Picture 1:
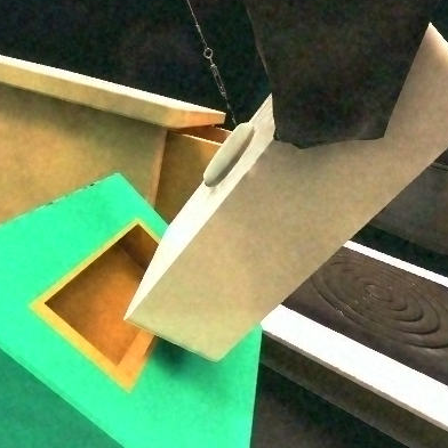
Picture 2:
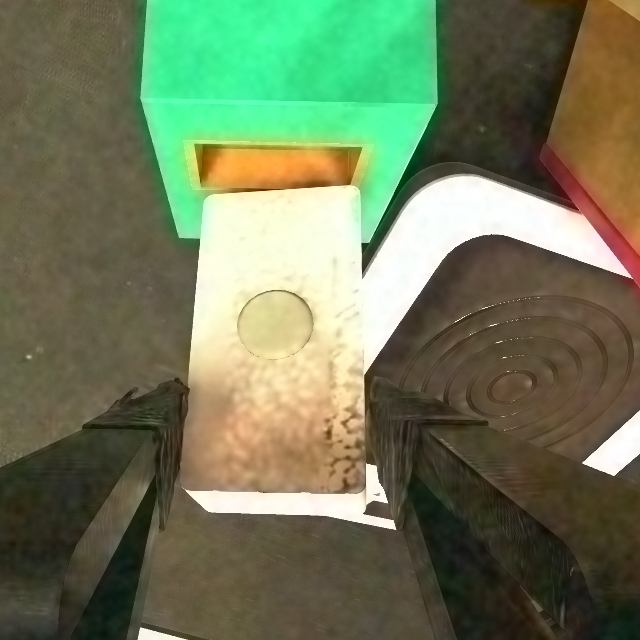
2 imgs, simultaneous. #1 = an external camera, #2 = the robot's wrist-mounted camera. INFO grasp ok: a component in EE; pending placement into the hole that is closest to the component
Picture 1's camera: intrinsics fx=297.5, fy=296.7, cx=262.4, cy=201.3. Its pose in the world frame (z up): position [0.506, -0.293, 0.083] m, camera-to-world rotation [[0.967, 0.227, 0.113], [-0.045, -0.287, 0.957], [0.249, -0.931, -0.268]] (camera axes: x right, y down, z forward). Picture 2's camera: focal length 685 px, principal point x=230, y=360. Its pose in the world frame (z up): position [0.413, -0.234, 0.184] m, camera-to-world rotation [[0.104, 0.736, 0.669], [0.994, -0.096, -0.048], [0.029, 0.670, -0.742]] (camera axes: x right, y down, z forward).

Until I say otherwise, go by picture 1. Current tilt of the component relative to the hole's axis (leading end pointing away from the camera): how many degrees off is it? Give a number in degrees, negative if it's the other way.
4
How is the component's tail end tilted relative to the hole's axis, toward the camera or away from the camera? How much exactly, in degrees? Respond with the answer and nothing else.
Toward, 4°
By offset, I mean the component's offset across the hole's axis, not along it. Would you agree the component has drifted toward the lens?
No
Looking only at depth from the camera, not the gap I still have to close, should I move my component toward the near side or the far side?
Toward the near side.
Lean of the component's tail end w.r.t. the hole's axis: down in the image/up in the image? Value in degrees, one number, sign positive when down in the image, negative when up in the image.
-12
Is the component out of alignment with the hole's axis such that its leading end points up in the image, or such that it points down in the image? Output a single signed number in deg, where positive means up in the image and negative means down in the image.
-12
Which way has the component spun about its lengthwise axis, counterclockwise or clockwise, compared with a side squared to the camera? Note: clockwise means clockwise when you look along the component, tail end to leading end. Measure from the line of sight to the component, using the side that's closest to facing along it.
Counterclockwise
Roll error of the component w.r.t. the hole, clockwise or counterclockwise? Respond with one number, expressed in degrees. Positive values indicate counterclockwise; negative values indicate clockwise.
9
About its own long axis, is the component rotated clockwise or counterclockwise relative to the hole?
Counterclockwise
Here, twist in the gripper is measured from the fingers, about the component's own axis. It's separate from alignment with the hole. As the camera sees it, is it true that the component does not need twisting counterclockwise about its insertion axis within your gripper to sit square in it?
Yes
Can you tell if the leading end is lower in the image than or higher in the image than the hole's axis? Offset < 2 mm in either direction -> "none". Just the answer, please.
Lower
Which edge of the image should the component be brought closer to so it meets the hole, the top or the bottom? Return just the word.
top
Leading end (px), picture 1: x=185, y=286
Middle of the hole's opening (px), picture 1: x=135, y=285
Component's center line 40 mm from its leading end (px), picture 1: x=287, y=171
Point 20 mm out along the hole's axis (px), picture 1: x=192, y=242
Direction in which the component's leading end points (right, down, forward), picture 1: [-0.63, 0.71, 0.32]
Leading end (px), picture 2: x=285, y=216
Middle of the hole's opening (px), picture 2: x=276, y=168
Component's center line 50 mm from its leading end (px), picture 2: x=278, y=410
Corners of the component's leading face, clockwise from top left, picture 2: x=205, y=193, x=359, y=184, x=359, y=237, x=222, y=243
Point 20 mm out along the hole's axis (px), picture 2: x=273, y=250
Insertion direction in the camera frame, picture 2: [0.04, -0.98, 0.18]
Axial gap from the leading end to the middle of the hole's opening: 8.1 mm
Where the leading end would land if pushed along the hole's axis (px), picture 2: x=286, y=184
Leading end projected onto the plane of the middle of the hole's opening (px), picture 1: x=163, y=301
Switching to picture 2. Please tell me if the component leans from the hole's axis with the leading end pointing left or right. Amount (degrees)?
Right, 1°
